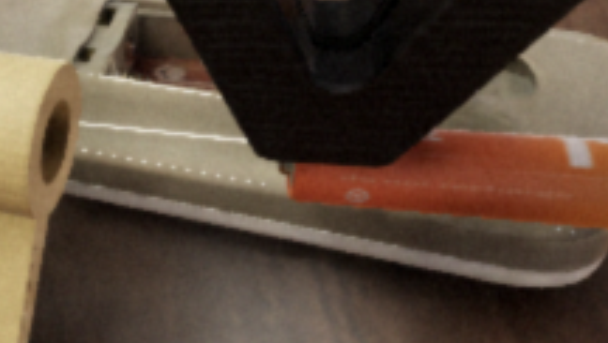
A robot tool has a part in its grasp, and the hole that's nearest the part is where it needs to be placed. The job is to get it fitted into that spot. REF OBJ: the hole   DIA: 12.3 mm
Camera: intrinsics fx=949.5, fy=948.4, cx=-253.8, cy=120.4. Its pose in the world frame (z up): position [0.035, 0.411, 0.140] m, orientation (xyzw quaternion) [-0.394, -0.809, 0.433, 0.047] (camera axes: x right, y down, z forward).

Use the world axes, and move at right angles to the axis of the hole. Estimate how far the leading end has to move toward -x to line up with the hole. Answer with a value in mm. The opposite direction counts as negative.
-4

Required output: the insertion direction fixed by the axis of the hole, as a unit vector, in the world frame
[0.23, -0.97, 0.00]

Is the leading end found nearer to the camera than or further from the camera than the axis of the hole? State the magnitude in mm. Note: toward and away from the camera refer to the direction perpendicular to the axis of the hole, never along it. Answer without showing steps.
Further, 2 mm

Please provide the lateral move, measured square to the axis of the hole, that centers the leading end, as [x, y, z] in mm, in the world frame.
[3.6, 0.9, -0.3]
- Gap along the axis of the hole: 27 mm

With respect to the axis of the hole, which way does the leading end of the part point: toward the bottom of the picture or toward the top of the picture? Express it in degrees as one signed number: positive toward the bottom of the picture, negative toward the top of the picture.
6
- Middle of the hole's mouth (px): (55, 141)
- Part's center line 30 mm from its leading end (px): (577, 181)
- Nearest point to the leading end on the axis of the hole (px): (273, 181)
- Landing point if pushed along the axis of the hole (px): (64, 123)
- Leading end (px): (279, 159)

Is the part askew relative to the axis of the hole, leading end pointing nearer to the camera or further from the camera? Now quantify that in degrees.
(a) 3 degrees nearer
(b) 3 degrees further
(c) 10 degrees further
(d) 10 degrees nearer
d

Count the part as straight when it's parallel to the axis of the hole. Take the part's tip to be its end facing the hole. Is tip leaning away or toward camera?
toward
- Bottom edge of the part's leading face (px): (276, 198)
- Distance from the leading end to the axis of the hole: 4 mm
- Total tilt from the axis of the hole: 12 degrees
